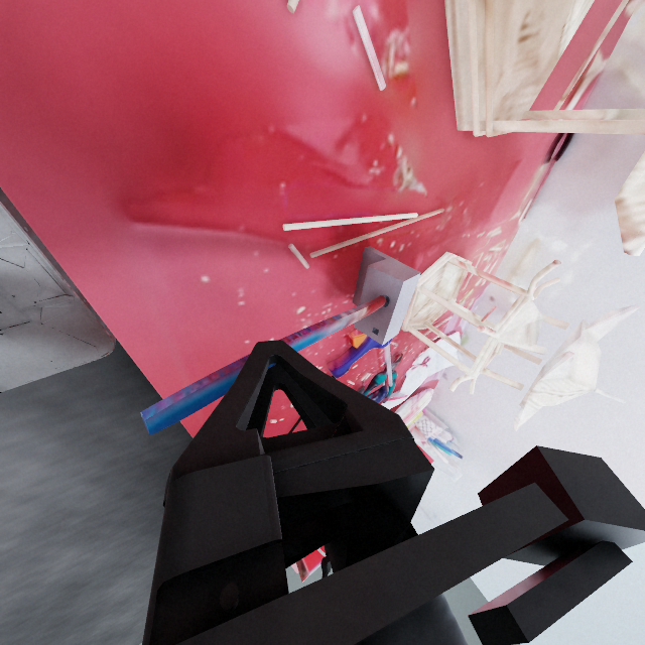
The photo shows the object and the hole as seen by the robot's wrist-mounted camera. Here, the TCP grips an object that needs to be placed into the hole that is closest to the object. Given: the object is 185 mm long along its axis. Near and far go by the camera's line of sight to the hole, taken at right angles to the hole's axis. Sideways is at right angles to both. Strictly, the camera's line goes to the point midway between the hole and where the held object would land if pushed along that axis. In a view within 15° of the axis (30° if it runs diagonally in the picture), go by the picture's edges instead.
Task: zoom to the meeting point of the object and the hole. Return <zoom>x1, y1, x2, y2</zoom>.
<zoom>300, 240, 410, 350</zoom>
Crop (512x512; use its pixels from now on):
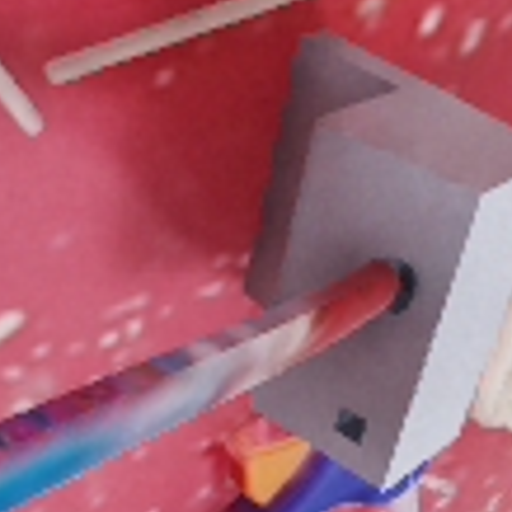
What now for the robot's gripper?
Swing the object's rear end 5° away from the camera, pivoting on its leading end. Move the object 1.6 mm down in the image and 2.6 mm towards the camera. Then slide it straight in.
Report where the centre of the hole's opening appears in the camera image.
x=392, y=285
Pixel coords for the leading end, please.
x=378, y=283
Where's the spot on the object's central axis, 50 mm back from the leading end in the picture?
x=228, y=361
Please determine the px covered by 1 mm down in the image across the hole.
5.2
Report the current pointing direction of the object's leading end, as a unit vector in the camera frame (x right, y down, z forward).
[0.66, -0.32, 0.68]
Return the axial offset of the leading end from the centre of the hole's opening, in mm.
0.2 mm
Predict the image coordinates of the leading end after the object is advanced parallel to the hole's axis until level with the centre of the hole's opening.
x=378, y=283
